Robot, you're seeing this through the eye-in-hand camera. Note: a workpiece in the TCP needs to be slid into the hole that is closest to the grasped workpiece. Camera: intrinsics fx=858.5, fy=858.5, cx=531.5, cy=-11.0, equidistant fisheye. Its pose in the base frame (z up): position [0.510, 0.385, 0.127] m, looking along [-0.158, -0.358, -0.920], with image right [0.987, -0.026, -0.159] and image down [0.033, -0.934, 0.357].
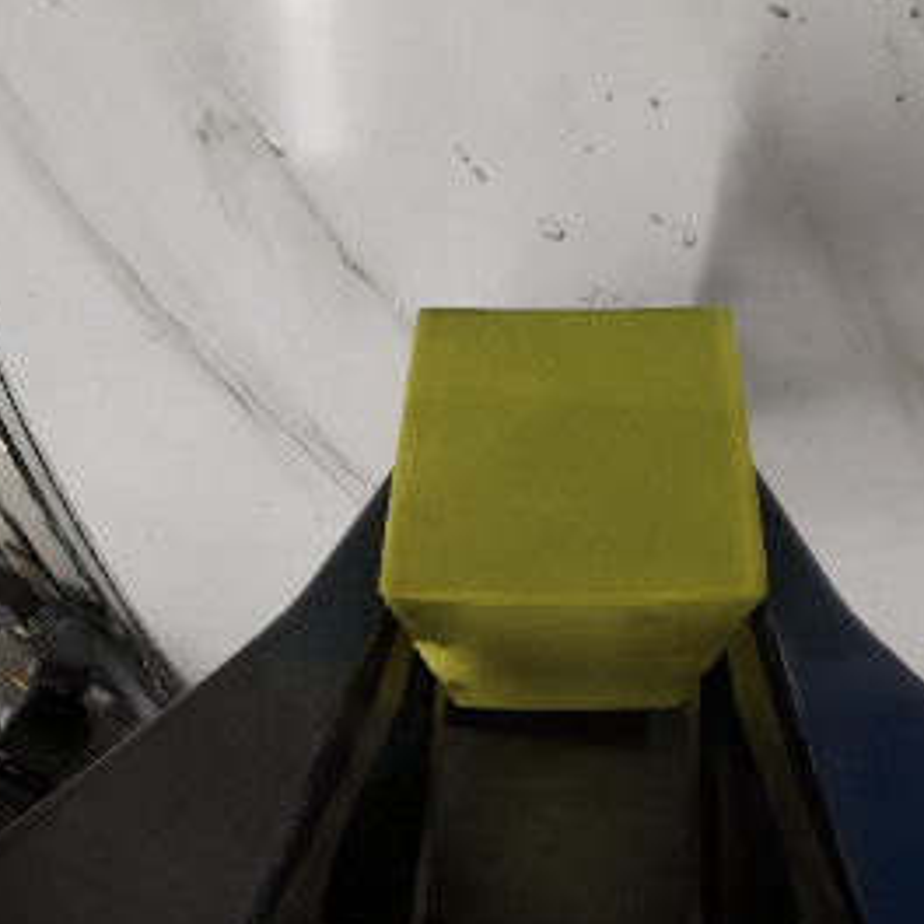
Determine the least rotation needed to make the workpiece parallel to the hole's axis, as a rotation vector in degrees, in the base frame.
[-12, 0, 2]
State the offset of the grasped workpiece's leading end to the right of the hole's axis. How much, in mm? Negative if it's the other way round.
+2.9
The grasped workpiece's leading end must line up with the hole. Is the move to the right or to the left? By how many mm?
Left, 2.9 mm
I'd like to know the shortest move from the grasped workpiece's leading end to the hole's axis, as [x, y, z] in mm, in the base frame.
[-2.9, 0.0, 0.6]
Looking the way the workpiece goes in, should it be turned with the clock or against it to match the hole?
With it
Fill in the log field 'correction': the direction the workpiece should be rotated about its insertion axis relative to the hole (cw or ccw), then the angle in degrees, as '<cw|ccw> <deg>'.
cw 7
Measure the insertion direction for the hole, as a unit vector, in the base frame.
[0.00, -1.00, 0.00]
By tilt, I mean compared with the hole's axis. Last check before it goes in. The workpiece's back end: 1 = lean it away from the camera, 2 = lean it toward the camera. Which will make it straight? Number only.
1
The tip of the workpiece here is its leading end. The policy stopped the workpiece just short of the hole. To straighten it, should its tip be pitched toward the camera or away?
Its tip should be pitched toward the camera.
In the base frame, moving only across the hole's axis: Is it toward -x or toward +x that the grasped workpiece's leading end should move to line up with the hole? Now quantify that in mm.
-x, 2.9 mm
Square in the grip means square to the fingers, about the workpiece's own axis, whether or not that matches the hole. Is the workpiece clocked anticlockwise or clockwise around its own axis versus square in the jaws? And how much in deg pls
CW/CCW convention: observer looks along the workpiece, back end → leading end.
Anticlockwise, 1°
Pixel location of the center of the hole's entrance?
[549, 644]
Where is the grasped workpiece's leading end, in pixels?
[569, 615]
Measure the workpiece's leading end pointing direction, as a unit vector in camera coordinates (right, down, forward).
[0.03, 0.84, 0.55]
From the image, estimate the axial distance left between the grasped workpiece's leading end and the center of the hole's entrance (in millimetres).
9.8 mm
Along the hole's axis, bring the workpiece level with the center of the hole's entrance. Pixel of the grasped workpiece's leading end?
[569, 643]
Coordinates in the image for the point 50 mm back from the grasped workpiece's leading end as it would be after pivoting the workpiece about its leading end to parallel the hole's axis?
[571, 386]
